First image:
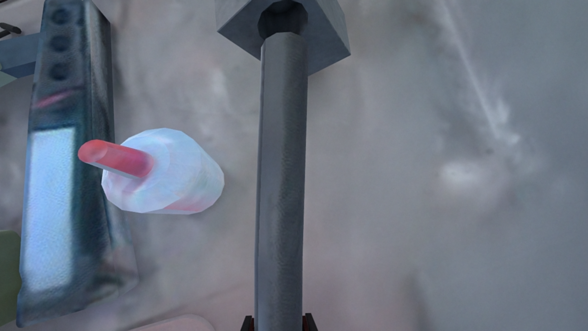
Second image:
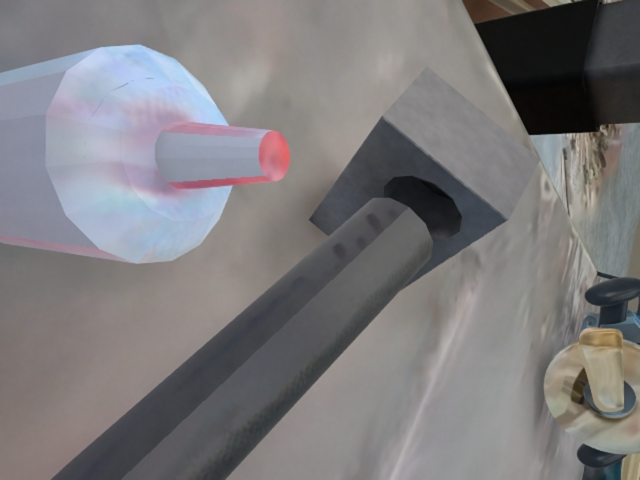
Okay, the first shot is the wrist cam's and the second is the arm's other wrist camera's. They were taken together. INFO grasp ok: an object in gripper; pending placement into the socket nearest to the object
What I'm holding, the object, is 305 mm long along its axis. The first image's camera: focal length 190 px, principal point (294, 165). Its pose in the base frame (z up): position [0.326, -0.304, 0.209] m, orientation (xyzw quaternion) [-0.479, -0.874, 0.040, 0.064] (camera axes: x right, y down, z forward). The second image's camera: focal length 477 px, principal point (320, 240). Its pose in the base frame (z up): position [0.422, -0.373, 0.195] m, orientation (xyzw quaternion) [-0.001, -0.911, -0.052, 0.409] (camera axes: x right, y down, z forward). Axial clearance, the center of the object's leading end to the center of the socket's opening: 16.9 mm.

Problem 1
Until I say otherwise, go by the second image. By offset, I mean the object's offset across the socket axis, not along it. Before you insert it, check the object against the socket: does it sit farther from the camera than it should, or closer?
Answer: Farther
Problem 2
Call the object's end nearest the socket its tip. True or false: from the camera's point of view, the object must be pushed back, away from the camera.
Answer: False
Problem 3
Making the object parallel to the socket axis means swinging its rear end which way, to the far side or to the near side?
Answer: Far side
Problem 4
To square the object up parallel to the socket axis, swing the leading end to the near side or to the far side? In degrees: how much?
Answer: Near side, 3 deg
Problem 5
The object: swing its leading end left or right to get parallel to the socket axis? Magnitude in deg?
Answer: Left, 7 deg
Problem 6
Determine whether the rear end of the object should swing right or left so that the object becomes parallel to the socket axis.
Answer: Right
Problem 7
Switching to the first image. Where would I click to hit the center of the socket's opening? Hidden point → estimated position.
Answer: (282, 25)
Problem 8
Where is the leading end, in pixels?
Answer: (284, 50)
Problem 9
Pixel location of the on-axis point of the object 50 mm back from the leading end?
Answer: (283, 114)
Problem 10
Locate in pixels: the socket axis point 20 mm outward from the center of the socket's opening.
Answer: (285, 49)
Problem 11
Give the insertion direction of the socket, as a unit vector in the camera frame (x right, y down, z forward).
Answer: [-0.11, -0.99, 0.12]
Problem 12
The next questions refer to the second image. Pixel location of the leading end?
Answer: (397, 230)
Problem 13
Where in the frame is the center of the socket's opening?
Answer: (421, 208)
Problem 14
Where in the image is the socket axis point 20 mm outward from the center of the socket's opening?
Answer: (401, 236)
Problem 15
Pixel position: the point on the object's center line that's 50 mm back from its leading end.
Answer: (329, 298)
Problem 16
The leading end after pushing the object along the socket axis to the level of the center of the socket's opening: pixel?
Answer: (413, 208)
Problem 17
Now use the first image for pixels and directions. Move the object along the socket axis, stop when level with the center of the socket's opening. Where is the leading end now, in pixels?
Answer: (282, 30)
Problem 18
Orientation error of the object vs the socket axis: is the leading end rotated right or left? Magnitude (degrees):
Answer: Right, 8 deg
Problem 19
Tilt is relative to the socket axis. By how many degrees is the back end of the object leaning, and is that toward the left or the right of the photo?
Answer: 8°, toward the left.
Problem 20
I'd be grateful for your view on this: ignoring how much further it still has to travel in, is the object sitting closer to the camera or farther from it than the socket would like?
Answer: farther
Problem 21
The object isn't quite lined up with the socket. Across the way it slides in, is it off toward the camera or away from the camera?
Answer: away
